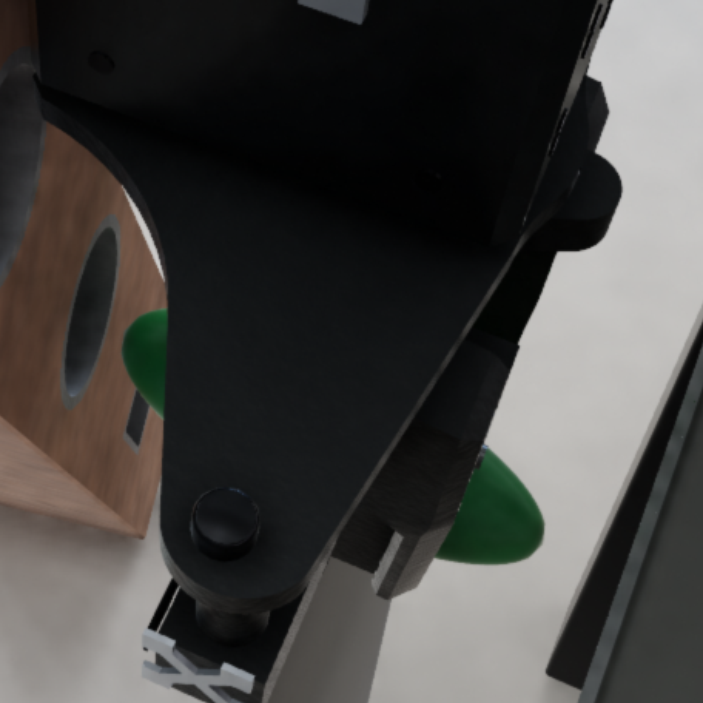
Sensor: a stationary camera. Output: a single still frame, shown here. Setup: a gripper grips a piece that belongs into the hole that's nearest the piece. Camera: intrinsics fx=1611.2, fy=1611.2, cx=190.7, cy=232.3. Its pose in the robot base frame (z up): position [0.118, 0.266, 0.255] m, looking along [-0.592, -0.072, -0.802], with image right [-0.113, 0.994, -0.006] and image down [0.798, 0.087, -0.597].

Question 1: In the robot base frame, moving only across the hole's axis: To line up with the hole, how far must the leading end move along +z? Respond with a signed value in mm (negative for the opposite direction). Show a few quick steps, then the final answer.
Move down in the image ≈ -1.5 mm, along [0.84, -0.13, -0.53]
Move farther from the camera ≈ -0.7 mm, along [-0.52, 0.08, -0.85]
z: -1.5 × -0.53 + -0.7 × -0.85 = 1.4 mm
Final answer: 1.4

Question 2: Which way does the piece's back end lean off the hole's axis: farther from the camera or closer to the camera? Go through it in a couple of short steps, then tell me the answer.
If it were straight, the piece would be seen about 79° from end-on
It's seen about 84° from end-on
Its back end leans 84 - 79 = 5° farther from the camera, so its leading end points closer to the camera
Final answer: farther

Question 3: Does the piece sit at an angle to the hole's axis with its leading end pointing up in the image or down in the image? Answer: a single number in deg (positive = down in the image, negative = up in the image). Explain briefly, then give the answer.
Leading end at [124, 330]
50 mm back along its center line: [483, 514]
If it were straight, that would be at [518, 419]
The difference has a component of 101.3 px down in the image
At about 8.21 px/mm, that's 101.3 / 8.21 = 12.3 mm
Its back end leans asin(12.3 / 50) = 14° that way, so its leading end points up in the image
Final answer: -14

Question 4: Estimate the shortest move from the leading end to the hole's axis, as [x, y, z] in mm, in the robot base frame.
[-0.9, 0.1, 1.3]

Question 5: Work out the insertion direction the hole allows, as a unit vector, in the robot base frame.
[-0.15, -0.99, 0.00]
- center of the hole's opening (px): [91, 311]
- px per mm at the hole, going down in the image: 7.9
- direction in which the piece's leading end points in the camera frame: [-0.89, -0.45, 0.10]
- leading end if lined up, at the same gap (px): [125, 319]
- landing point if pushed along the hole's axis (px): [90, 323]
